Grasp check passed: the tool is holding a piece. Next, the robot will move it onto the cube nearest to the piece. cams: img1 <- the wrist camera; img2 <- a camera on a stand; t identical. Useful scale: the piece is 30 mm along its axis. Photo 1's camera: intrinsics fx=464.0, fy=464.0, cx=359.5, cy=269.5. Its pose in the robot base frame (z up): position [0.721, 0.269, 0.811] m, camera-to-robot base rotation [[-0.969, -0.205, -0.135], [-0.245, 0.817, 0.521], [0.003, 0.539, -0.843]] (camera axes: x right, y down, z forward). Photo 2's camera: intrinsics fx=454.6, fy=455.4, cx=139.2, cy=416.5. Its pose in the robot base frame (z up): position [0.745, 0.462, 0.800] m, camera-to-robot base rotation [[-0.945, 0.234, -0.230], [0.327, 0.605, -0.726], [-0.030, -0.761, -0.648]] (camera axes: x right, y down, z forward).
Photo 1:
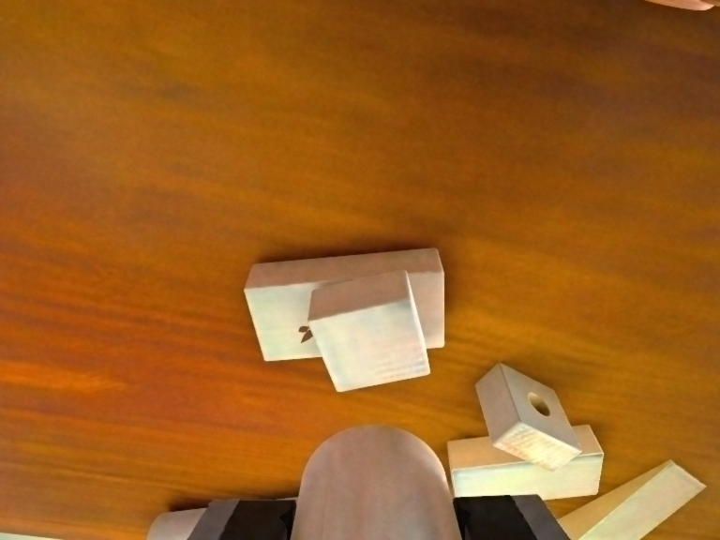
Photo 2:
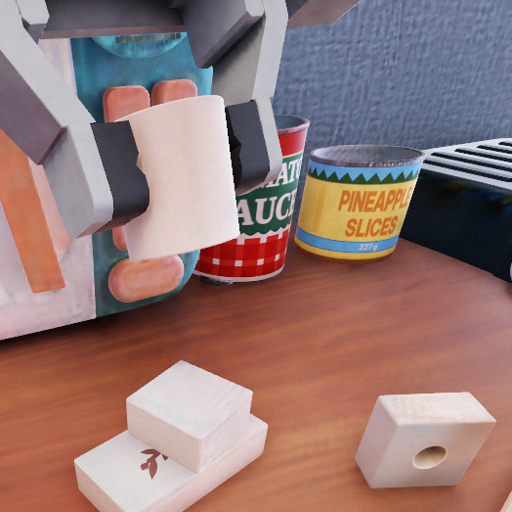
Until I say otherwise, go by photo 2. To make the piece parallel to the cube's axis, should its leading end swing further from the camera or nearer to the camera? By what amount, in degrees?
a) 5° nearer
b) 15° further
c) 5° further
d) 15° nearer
b
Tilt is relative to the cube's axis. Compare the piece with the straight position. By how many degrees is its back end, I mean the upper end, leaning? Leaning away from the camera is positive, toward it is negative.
+15°
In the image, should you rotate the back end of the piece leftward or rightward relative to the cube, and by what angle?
Rightward, 12°
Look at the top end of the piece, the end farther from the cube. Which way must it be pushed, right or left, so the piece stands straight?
Right
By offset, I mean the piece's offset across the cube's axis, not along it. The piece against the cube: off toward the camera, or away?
away
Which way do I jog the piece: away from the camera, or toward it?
toward
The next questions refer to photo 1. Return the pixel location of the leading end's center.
[373, 488]
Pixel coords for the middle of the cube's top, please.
[371, 349]
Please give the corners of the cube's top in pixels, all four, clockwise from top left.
[305, 320], [411, 297], [431, 375], [336, 394]
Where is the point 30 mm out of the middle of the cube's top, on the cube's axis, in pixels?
[374, 436]
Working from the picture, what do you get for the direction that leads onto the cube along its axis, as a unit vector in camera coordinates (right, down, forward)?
[0.00, -0.54, 0.84]
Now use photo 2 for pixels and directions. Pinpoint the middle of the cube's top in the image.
[189, 394]
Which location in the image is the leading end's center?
[183, 247]
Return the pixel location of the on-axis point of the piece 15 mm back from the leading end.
[172, 184]
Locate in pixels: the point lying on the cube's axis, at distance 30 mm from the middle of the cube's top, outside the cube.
[193, 309]
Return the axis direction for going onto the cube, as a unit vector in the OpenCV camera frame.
[0.03, 0.76, 0.65]
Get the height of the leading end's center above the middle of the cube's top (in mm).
45.9
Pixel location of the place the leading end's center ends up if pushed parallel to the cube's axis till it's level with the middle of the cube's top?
[179, 388]
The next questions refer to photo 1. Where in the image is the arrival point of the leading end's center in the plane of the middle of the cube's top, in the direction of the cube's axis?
[369, 337]
